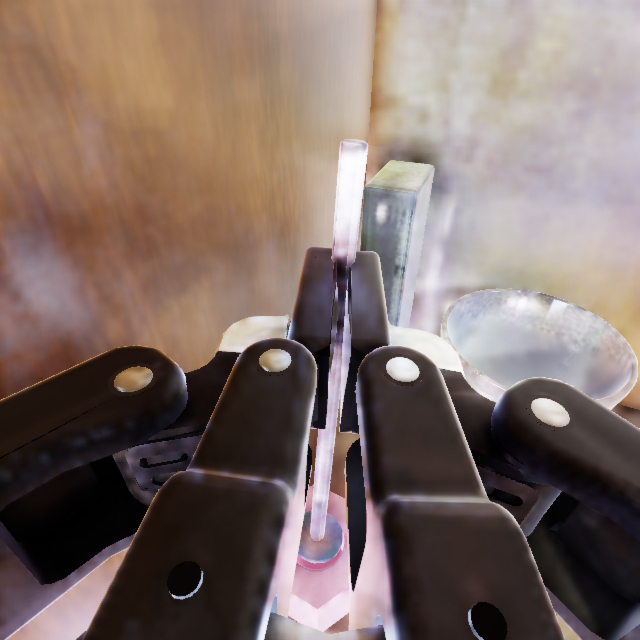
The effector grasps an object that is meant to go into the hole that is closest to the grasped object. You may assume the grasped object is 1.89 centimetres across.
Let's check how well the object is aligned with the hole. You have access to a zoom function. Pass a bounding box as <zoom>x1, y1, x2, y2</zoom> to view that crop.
<zoom>170, 390, 380, 600</zoom>
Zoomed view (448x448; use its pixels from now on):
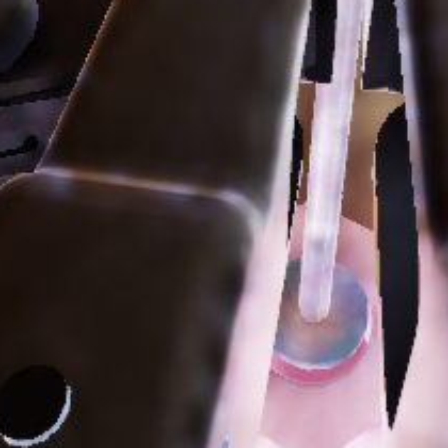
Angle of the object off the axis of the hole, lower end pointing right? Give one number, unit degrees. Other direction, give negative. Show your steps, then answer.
Lower end at (313, 313)
50 mm back along its center line: (331, 122)
If it were straight, that would be at (309, 145)
The difference has a component of 22.9 px right
At about 7.17 px/mm, that's 22.9 / 7.17 = 3.2 mm
Its upper end leans asin(3.2 / 50) = 4° that way, so its lower end points left
Answer: -4
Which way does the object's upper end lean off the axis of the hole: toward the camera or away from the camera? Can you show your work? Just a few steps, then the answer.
Lower end at (313, 313)
50 mm back along its center line: (331, 122)
If it were straight, that would be at (309, 145)
The difference has a component of 23.4 px away from the camera
At about 6.25 px/mm, that's 23.4 / 6.25 = 3.7 mm
Its upper end leans asin(3.7 / 50) = 4° that way, so its lower end points toward the camera
Answer: Away
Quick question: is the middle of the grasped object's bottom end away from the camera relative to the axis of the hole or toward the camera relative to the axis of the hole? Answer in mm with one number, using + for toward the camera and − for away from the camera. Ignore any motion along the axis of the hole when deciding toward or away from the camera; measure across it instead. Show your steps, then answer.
Lower end at (313, 313), hole at (312, 318)
Gap along the axis ≈ 2.1 mm
Pushed straight in, it lands at (313, 319)
Its miss has a component of 0.8 px toward the camera
Scale that way ≈ 5.96 px/mm
Offset = 0.8 / 5.96 = 0.1 mm
Answer: 0.1
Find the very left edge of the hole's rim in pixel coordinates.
(251, 320)
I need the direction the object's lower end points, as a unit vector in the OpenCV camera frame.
[-0.05, 0.83, 0.55]
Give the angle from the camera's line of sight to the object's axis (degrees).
29 degrees
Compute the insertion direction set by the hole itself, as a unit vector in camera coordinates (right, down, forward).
[0.01, 0.79, 0.61]
